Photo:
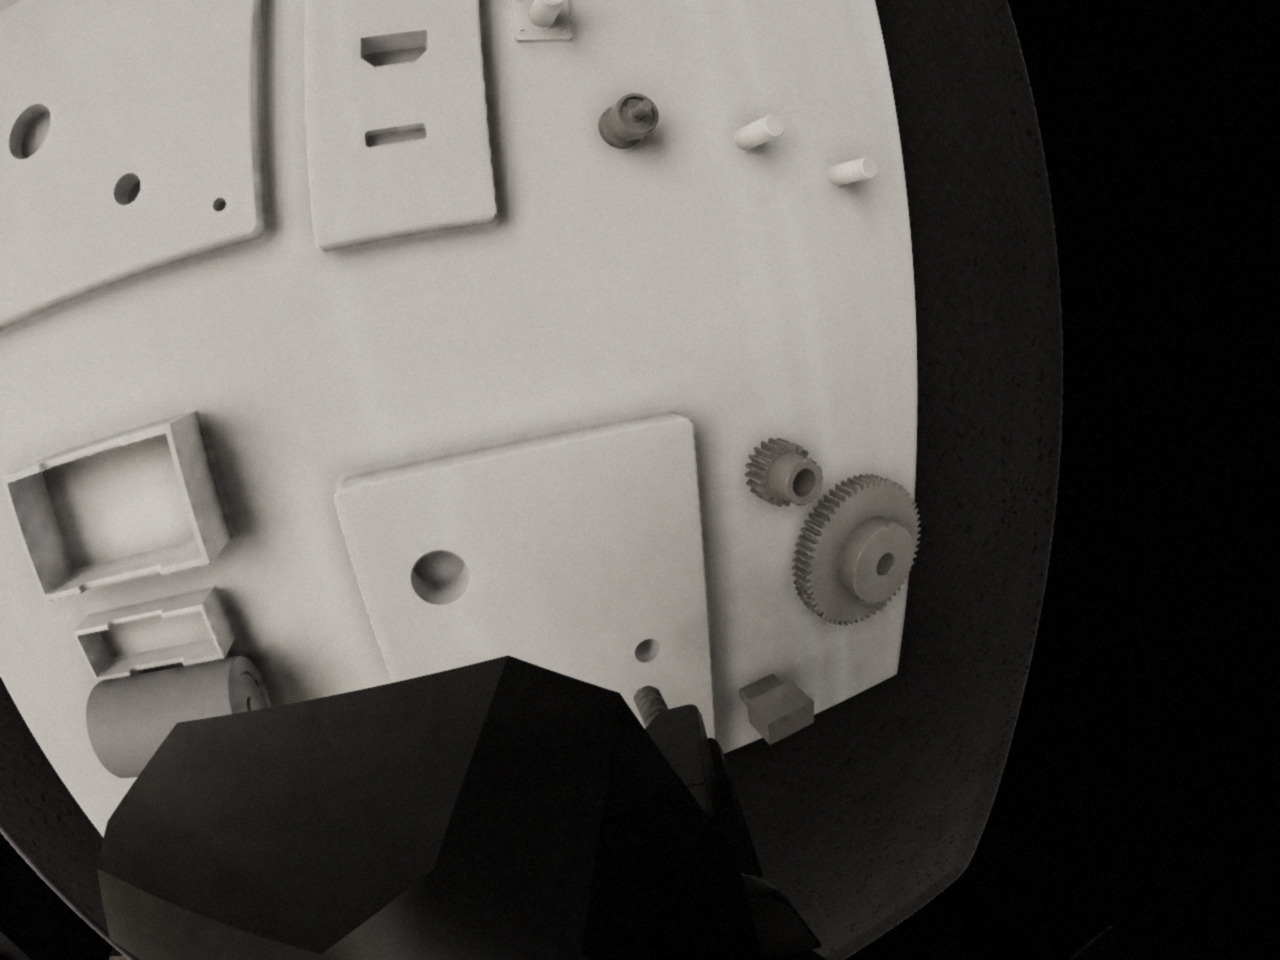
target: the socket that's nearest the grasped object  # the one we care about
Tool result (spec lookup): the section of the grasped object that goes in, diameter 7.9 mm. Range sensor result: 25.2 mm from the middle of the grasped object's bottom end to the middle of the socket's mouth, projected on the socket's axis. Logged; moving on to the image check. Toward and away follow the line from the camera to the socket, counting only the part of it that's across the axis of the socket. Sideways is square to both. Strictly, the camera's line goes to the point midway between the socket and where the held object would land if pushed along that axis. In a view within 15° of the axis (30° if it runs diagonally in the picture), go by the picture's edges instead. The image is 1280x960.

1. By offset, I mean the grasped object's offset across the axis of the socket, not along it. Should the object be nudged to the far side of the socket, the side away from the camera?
Yes
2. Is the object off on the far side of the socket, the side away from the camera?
No
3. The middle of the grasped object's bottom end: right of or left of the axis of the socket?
Left
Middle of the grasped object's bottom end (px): [646, 695]
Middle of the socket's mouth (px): [647, 651]
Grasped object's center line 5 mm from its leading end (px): [651, 706]
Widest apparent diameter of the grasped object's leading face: 27 px
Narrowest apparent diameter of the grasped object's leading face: 20 px
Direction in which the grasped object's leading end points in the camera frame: [-0.27, -0.29, 0.92]
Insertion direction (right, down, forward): [-0.36, -0.25, 0.90]
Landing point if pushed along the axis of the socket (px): [618, 653]
